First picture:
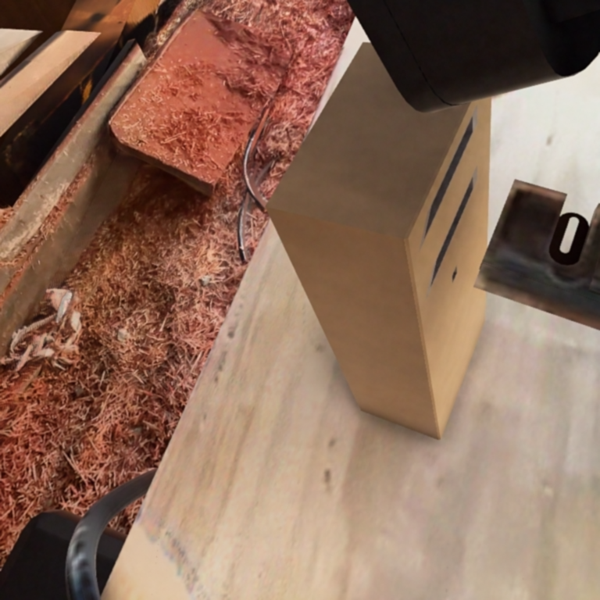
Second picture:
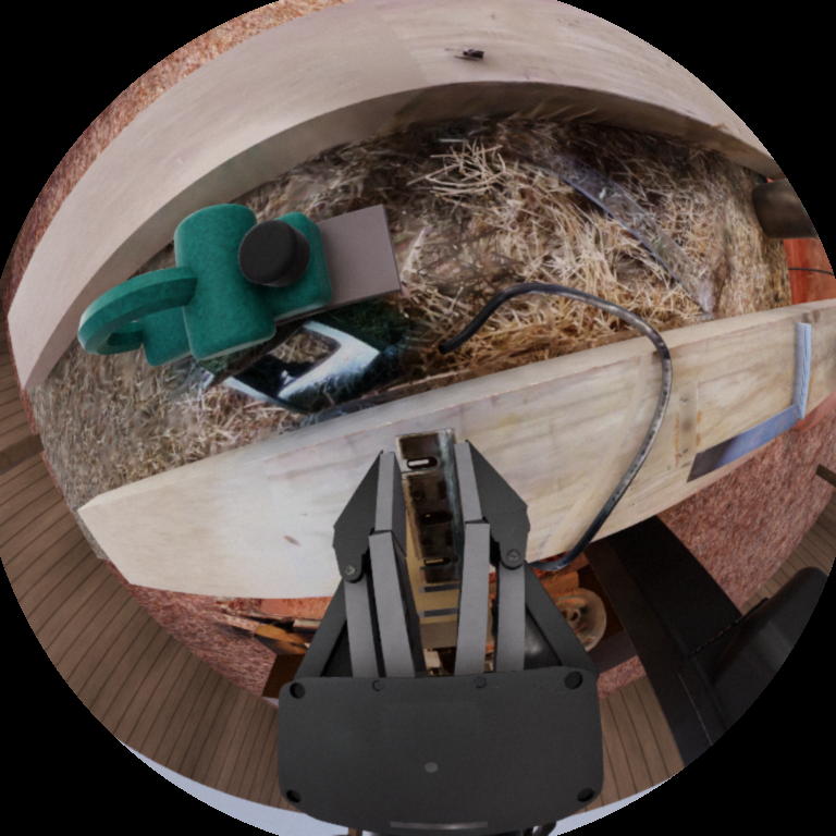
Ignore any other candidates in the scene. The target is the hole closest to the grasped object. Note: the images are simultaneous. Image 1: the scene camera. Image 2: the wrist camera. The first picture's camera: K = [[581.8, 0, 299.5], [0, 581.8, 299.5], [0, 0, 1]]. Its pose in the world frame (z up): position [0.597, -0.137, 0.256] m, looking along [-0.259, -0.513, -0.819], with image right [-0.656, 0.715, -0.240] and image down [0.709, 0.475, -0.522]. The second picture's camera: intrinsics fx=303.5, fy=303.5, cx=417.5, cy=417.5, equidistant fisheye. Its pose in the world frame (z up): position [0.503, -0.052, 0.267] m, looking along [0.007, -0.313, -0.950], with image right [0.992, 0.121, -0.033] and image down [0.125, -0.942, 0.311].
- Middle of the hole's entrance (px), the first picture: (452, 230)
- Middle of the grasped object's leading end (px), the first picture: (494, 230)
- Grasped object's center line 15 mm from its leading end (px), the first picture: (569, 254)
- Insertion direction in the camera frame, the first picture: [-0.87, -0.26, 0.42]
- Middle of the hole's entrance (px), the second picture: (448, 587)
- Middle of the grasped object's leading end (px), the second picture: (447, 581)
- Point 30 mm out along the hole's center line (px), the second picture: (443, 549)
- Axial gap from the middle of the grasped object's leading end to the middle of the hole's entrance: 8.8 mm
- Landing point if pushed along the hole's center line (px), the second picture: (449, 591)
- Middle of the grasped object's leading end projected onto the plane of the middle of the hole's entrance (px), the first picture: (451, 222)
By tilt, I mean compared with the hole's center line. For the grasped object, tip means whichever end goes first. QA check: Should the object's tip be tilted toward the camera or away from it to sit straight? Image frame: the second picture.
The tip should be tilted 10.0° away from the camera.
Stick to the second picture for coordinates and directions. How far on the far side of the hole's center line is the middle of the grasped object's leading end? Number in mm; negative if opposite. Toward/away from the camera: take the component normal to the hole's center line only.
-2.9
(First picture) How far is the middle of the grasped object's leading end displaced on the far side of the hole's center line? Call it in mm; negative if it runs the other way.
-2.3
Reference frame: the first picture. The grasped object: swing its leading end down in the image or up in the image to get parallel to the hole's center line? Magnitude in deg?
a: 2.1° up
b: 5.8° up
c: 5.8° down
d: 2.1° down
c
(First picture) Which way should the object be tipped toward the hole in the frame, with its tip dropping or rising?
dropping
